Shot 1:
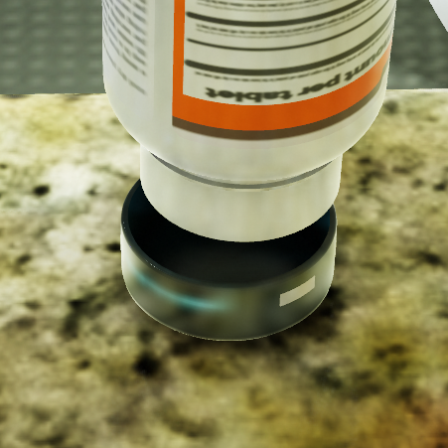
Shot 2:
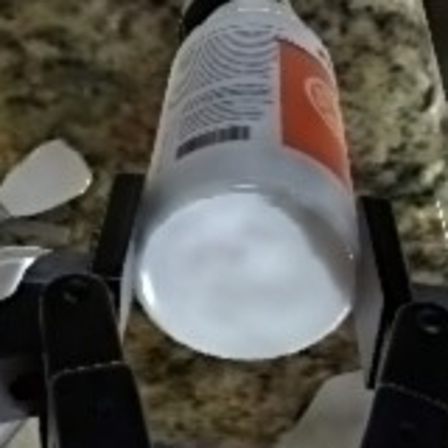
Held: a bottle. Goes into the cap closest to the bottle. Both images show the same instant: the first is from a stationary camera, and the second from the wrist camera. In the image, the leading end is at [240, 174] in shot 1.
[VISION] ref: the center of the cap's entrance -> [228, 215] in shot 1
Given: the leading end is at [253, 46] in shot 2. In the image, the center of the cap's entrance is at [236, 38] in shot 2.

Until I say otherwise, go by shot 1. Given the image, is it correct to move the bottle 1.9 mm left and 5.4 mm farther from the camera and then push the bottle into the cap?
No. That move goes the wrong way. Shift the bottle 1.9 mm left and 5.4 mm closer to the camera. Then push it straight in.
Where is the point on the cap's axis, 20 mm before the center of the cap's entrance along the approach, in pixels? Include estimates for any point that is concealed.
[230, 130]
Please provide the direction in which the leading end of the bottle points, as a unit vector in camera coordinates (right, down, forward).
[-0.03, 0.74, 0.68]
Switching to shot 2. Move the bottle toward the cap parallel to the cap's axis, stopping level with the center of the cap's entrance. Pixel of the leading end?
[253, 39]
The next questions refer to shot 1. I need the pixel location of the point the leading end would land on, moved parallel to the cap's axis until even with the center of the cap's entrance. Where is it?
[239, 196]
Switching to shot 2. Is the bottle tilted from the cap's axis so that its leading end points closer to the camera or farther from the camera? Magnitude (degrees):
closer, 1 degree
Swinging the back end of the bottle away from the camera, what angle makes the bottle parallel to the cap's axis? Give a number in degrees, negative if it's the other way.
-1
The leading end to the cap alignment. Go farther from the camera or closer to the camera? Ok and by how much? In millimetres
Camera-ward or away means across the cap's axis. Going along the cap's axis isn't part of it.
closer, 0.4 mm
